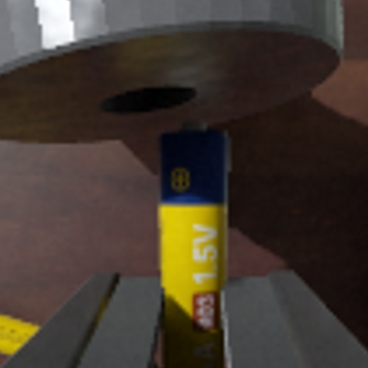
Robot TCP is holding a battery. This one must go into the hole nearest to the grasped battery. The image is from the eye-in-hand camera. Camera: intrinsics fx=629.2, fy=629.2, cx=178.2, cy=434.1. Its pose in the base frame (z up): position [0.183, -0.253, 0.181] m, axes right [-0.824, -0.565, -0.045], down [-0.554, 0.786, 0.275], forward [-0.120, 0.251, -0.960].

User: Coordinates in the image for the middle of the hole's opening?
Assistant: (147, 100)
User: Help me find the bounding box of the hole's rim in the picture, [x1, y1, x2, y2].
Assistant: [98, 85, 197, 114]
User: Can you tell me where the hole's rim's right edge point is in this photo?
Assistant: (197, 93)
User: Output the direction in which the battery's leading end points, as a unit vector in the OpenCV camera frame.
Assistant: [-0.01, -0.93, -0.38]
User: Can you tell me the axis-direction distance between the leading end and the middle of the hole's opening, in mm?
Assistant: 2.9
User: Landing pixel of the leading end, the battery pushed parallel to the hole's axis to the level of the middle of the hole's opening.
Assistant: (190, 99)
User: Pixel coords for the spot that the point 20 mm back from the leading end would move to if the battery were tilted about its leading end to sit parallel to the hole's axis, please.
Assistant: (210, 263)
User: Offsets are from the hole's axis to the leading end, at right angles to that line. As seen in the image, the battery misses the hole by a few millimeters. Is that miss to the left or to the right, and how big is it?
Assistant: To the right, 6.0 mm
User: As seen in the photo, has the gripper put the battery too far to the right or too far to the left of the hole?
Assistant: It has put it too far to the right.
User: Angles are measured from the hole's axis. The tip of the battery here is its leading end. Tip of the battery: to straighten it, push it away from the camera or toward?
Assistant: Away
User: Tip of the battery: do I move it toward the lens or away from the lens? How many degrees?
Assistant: Away from the lens, 7°
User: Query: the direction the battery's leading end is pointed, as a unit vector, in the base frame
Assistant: [0.56, -0.82, 0.11]
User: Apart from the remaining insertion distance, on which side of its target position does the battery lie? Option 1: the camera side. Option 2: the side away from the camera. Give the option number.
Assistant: 2
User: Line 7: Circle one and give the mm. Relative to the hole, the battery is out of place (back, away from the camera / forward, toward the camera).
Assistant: Back, away from the camera, 3.4 mm
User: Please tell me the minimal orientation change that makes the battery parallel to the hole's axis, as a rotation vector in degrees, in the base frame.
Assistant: [5, 4, 8]
